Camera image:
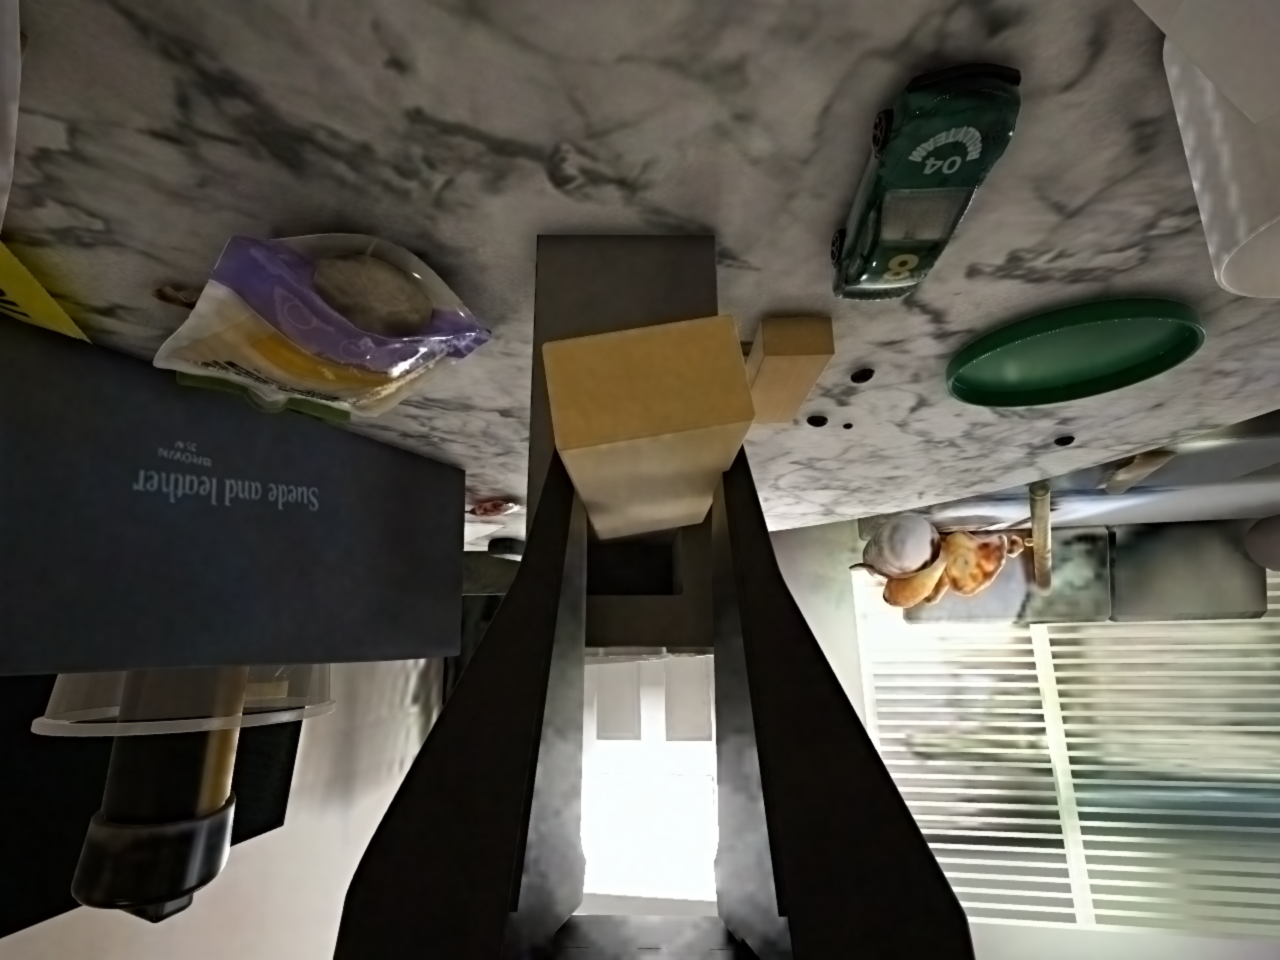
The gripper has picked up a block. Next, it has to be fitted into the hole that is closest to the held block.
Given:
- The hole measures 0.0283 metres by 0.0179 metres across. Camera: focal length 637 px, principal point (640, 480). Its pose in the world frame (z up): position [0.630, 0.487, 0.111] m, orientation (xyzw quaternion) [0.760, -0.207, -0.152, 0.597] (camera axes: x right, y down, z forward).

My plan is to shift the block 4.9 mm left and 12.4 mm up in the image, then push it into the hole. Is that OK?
Not yet. That move goes the wrong way. Roll the block 9° clockwise, as seen from its rear end. Move the block 4.9 mm left and 12.4 mm down in the image. Then guide it straight in.

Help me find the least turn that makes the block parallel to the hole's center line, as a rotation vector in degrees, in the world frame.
[0, 0, -1]

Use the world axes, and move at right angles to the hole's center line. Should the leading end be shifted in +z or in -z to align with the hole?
+z

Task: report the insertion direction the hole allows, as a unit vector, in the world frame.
[-0.51, -0.86, 0.00]

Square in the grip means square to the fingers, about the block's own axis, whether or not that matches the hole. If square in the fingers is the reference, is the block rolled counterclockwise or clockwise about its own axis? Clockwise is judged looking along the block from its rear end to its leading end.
Counterclockwise
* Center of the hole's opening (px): (625, 558)
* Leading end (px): (645, 501)
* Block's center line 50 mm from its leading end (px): (646, 438)
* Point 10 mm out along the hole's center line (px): (624, 553)
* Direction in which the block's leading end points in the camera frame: [0.01, 0.24, 0.97]

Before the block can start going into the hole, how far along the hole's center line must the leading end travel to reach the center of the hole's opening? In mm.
Can't tell exactly when looking along the axis: roughly 0 to 16 mm. A side view would help.
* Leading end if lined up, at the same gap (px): (625, 553)
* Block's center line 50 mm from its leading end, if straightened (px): (652, 437)
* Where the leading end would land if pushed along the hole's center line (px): (644, 509)
